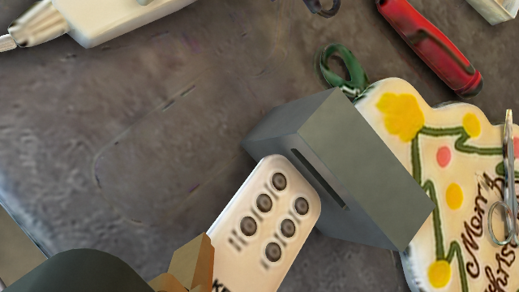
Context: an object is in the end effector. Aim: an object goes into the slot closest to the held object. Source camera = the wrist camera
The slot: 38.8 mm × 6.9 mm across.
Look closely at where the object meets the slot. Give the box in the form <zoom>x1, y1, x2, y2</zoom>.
<zoom>180, 82, 390, 292</zoom>
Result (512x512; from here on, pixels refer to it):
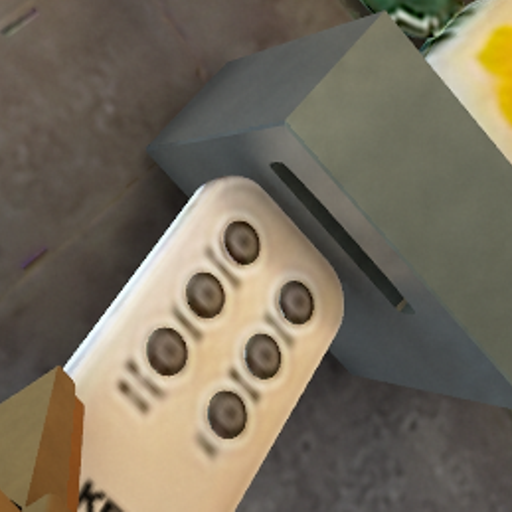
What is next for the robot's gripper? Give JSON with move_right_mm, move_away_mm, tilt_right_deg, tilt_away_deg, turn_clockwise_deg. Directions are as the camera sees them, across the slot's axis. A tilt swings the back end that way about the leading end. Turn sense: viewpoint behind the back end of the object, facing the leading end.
{"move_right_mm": 8.8, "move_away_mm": -8.9, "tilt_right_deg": -6, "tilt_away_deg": 16, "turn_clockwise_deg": 0}
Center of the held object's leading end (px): (290, 227)
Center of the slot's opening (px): (344, 240)
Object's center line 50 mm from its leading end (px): (151, 437)
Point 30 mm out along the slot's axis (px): (238, 365)
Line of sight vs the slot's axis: 69.2°
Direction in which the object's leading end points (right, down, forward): [0.50, -0.64, 0.58]
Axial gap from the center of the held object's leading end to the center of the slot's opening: 1.7 mm
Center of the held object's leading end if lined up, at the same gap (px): (338, 246)
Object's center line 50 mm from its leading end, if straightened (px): (112, 433)
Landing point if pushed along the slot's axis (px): (296, 221)
